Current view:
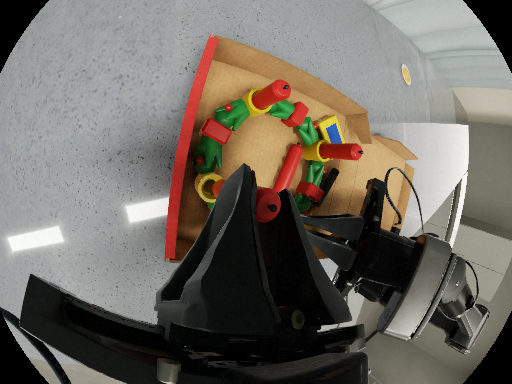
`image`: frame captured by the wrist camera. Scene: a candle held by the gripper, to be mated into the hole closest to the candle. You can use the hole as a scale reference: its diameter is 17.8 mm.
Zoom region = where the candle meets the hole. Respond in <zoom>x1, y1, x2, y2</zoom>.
<zoom>160, 150, 260, 250</zoom>
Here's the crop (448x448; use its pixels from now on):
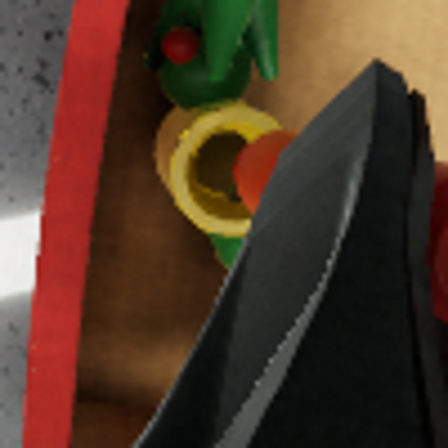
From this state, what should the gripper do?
Tilt the candle's tail end 3° left and 3° down in the image, pivoting on its leading end. Shift the candle 5.0 mm left. Then push it straight in.
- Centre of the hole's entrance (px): [235, 172]
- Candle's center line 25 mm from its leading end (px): [309, 186]
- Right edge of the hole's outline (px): [284, 168]
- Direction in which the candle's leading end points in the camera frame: [-0.45, -0.12, 0.88]
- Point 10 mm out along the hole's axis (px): [246, 181]
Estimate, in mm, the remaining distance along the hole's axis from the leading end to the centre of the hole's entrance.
Can't tell exactly when looking along the axis: probably 0 to 15 mm. A side view would settle it.
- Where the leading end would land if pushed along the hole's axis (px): [261, 167]
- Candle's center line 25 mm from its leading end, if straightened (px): [301, 196]
